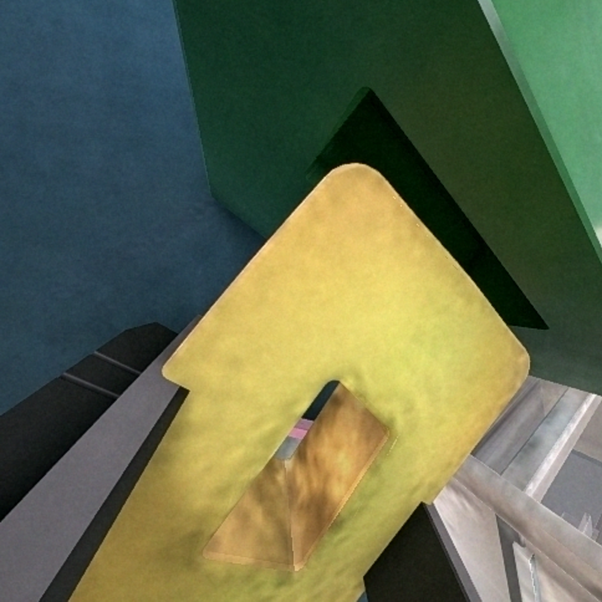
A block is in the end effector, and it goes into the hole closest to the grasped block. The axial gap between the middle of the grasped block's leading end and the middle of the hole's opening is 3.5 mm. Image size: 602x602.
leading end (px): (425, 269)
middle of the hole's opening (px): (426, 253)
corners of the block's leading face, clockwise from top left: (324, 194), (371, 153), (536, 351), (448, 317)
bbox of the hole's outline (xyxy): [302, 79, 551, 330]
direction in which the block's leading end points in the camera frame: [0.62, -0.79, 0.02]
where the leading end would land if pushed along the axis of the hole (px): (430, 258)
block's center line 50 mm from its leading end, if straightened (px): (329, 475)
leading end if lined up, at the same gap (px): (421, 263)
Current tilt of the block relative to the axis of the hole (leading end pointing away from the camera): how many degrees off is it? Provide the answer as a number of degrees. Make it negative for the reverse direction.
-10
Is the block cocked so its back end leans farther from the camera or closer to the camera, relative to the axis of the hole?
farther
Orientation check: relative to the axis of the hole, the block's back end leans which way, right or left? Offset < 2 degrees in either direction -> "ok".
left
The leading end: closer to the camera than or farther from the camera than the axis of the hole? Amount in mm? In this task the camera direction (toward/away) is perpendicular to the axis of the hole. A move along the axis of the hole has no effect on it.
farther, 2 mm
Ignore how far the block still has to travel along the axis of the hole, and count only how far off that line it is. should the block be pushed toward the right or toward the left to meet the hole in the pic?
toward the left
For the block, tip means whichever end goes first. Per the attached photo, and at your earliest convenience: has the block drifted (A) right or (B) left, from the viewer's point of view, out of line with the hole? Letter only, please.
A
